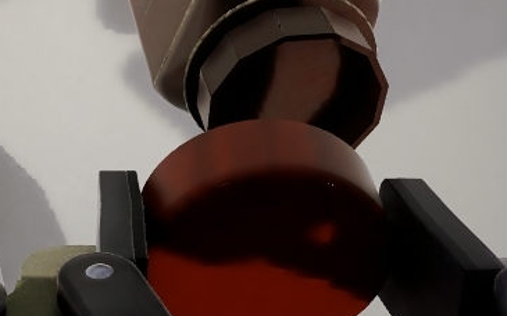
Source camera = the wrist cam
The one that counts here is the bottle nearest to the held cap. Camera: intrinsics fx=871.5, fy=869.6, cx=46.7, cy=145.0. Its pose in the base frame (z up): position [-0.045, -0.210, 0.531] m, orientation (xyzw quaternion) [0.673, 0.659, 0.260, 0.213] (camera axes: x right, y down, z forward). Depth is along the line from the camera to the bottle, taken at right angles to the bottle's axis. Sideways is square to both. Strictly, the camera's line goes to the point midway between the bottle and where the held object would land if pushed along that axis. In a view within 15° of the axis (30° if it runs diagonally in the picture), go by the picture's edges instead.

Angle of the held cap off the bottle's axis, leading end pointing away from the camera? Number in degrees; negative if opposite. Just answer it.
7
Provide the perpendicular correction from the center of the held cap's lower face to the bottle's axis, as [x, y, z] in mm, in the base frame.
[-4.1, 15.2, 0.0]
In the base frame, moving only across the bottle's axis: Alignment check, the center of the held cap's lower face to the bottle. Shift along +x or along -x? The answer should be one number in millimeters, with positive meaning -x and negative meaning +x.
4.1
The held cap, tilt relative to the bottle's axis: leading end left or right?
right
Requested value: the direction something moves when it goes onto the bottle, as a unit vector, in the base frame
[0.00, 0.00, -1.00]
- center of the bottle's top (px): (296, 110)
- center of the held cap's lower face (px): (254, 215)
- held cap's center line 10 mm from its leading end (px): (262, 251)
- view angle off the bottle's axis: 41°
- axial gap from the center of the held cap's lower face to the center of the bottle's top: 26.3 mm
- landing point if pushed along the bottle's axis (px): (222, 129)
